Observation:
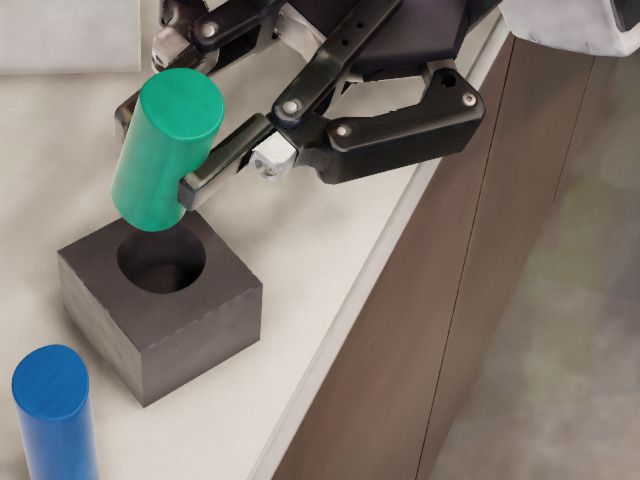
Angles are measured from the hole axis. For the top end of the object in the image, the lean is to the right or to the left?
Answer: right

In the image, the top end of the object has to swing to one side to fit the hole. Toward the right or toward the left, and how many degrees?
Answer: Toward the left, 11°

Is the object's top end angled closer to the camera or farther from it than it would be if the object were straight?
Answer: It's angled closer to the camera.

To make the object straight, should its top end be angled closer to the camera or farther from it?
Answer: It should be angled farther from the camera.

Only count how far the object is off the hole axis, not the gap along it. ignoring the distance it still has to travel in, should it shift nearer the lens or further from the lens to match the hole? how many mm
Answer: nearer the lens, 1 mm

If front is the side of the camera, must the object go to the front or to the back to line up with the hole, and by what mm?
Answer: To the front, 1 mm.

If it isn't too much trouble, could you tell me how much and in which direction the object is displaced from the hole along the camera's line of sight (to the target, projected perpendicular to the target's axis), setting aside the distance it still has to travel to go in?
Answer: 1 mm away from the camera

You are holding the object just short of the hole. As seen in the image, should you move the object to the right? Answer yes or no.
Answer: Yes
